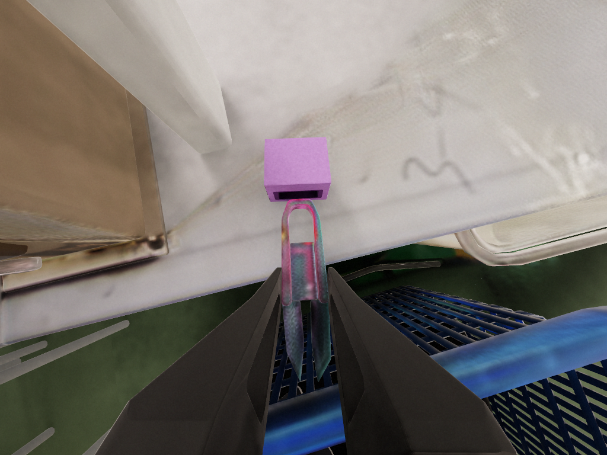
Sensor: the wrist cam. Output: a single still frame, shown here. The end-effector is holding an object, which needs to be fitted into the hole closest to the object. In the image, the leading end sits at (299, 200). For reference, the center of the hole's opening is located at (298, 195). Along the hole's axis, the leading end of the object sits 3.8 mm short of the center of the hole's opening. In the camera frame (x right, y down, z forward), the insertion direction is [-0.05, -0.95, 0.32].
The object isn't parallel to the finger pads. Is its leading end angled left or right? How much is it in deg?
left, 4°
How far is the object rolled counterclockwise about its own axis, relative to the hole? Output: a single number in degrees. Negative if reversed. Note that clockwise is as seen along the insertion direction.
-2
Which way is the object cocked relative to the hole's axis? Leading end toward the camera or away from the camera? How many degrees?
0°
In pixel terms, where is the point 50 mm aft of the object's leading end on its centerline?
(303, 272)
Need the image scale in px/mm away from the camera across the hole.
0.7
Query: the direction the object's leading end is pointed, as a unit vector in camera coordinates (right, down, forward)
[-0.06, -0.94, 0.32]
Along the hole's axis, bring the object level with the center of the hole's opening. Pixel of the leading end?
(299, 196)
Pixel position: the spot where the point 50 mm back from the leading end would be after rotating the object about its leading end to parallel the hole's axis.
(303, 272)
